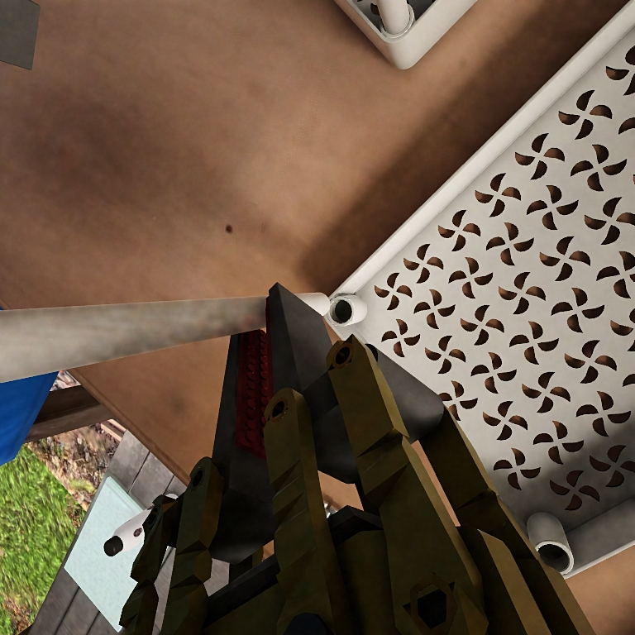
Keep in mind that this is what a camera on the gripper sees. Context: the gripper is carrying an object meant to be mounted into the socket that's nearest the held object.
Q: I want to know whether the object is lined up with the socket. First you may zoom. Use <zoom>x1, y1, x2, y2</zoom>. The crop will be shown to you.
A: <zoom>280, 260, 380, 360</zoom>
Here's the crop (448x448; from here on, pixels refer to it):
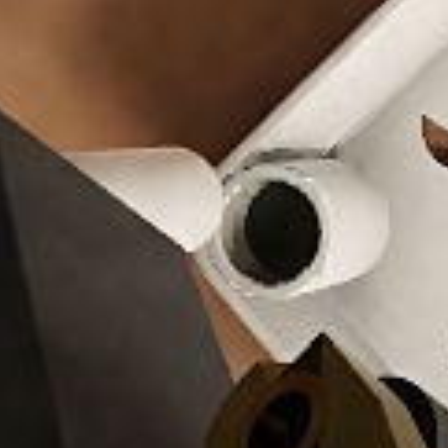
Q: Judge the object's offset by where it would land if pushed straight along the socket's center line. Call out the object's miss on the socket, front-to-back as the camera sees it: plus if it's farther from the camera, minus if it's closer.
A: +7.3 mm
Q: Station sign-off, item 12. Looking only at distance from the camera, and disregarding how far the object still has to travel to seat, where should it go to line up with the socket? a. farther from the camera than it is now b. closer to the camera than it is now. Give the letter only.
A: b
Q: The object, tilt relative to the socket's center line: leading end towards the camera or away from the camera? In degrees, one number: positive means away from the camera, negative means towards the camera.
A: 0
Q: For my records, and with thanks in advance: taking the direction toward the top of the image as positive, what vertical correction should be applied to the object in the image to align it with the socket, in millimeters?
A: -5.0 mm
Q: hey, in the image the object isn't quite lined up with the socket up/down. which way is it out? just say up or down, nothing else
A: up
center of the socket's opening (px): (268, 231)
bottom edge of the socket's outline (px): (274, 284)
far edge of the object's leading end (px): (124, 207)
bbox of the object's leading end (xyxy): [124, 146, 223, 253]
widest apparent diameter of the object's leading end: 107 px
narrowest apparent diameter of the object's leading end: 98 px
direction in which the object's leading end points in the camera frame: [0.37, -0.08, 0.92]
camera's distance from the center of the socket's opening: 20.9 cm
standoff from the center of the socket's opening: 10.1 mm
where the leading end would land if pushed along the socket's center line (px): (205, 197)
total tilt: 1°
